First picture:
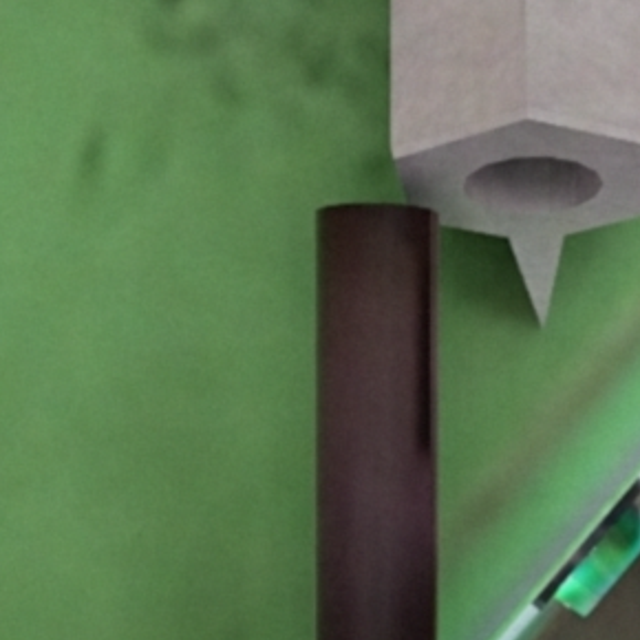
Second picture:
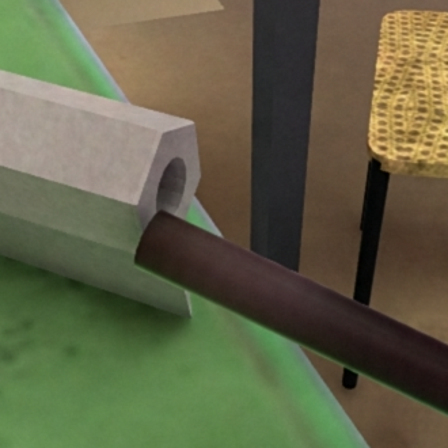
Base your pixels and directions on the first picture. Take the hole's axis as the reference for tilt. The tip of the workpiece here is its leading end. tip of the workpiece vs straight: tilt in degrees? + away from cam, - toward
-12°

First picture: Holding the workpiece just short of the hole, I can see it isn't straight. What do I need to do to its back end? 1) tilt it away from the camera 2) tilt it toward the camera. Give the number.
2

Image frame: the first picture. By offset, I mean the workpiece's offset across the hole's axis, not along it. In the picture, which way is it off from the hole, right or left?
left

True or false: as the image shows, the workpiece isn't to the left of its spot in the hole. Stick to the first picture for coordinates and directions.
False

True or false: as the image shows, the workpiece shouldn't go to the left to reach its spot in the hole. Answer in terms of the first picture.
True
